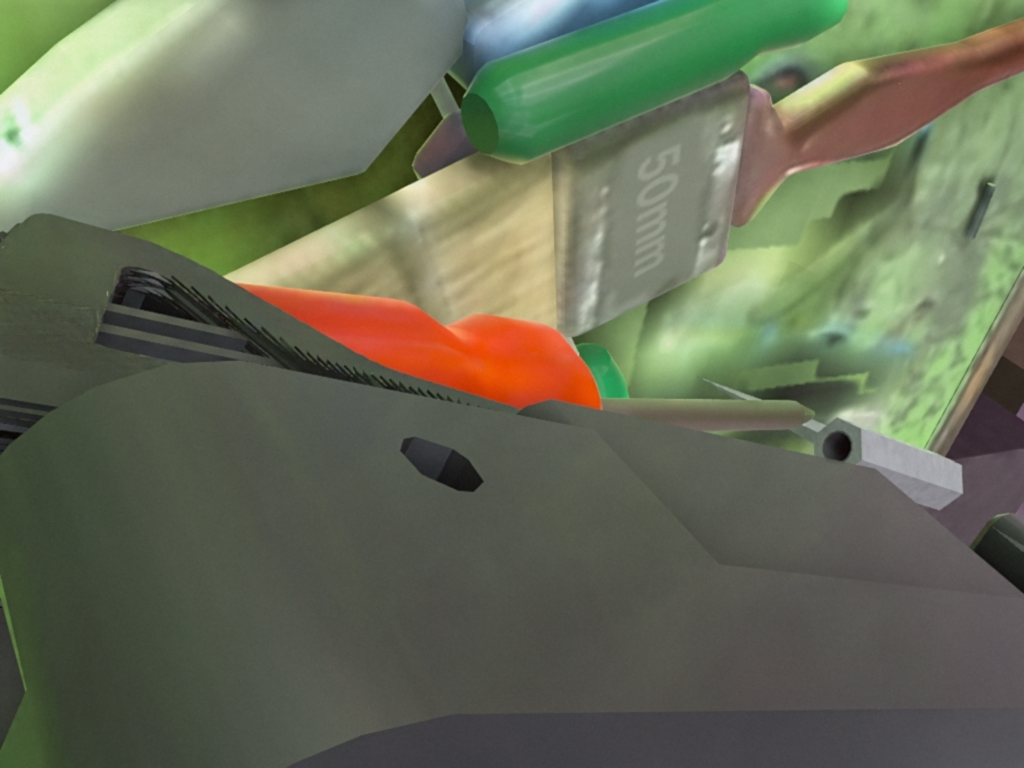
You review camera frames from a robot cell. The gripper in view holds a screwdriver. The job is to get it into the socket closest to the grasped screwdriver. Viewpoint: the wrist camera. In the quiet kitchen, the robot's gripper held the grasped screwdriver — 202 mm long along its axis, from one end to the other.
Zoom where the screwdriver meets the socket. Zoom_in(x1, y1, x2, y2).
zoom_in(740, 380, 880, 520)
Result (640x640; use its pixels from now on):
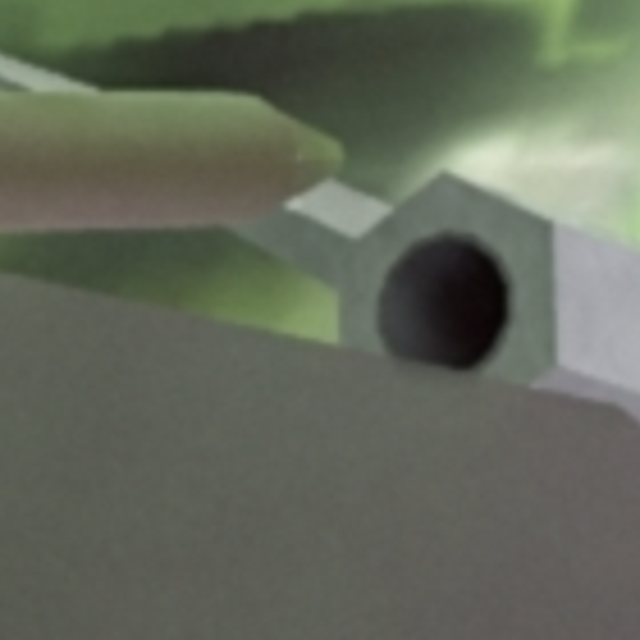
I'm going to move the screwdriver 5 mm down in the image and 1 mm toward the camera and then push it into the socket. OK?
Not yet. Tilt the screwdriver's rear end 9° up in the image and 12° away from the camera, pivoting on its leading end. Then make that move, and slide it straight in.
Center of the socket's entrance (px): (445, 308)
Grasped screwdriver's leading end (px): (325, 158)
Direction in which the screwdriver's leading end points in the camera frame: [0.64, 0.01, 0.77]
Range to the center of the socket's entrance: 27.2 cm
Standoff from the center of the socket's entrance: 11 mm
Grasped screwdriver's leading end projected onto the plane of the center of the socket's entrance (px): (455, 205)
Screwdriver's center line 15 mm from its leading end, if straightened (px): (138, 90)
